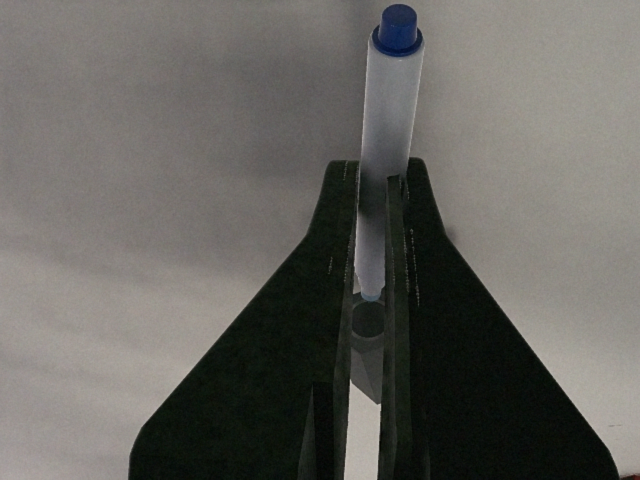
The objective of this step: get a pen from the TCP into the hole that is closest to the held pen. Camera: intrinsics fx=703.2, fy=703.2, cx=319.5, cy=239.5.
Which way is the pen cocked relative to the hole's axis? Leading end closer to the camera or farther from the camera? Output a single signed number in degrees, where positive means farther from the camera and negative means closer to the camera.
3
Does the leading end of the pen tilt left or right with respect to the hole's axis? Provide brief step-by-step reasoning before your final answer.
Leading end at (369, 300)
50 mm back along its center line: (382, 179)
If it were straight, that would be at (337, 179)
The difference has a component of 43.5 px right
At about 5.02 px/mm, that's 43.5 / 5.02 = 8.7 mm
Its tail end leans asin(8.7 / 50) = 10° that way, so its leading end points left
Answer: Left
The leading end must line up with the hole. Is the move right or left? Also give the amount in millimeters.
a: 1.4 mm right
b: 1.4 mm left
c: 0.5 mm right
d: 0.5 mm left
b
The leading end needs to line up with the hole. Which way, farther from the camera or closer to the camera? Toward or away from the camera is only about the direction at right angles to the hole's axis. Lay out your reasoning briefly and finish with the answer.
Leading end at (369, 300), hole at (369, 319)
Gap along the axis ≈ 3.6 mm
Pushed straight in, it lands at (371, 306)
Its miss has a component of 11.2 px farther from the camera
Scale that way ≈ 3.38 px/mm
Offset = 11.2 / 3.38 = 3.3 mm
Answer: Closer
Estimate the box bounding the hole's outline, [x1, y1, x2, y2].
[349, 301, 389, 337]
